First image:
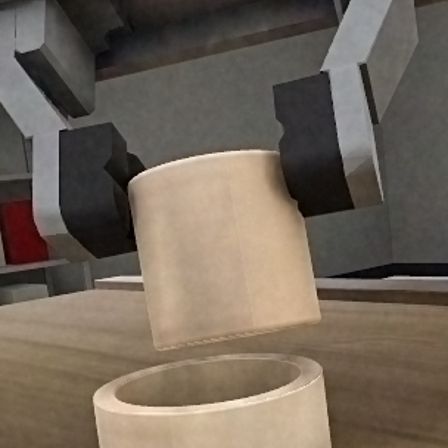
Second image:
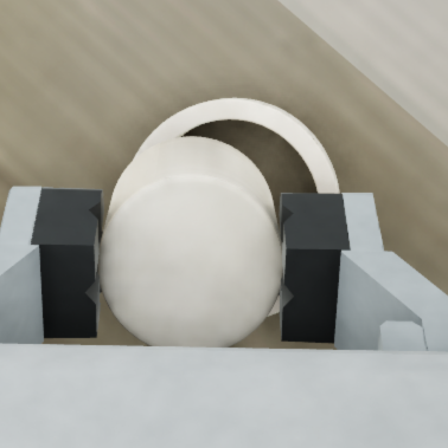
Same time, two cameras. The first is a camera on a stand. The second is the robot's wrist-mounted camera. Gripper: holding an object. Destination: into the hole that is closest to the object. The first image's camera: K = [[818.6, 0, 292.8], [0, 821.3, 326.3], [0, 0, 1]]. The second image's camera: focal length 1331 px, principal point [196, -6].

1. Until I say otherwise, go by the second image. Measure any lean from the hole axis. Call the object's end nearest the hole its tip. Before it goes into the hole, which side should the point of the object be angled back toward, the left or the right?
It should be angled back toward the right.

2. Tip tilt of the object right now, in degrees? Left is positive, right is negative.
+5°

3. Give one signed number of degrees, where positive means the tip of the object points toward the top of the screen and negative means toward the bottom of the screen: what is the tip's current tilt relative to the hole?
10

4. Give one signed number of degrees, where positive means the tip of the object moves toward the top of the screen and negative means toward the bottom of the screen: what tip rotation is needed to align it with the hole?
-10

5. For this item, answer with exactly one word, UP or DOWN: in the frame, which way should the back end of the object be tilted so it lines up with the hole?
UP

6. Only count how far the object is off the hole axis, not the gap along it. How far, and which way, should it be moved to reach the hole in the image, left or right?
6.2 mm right
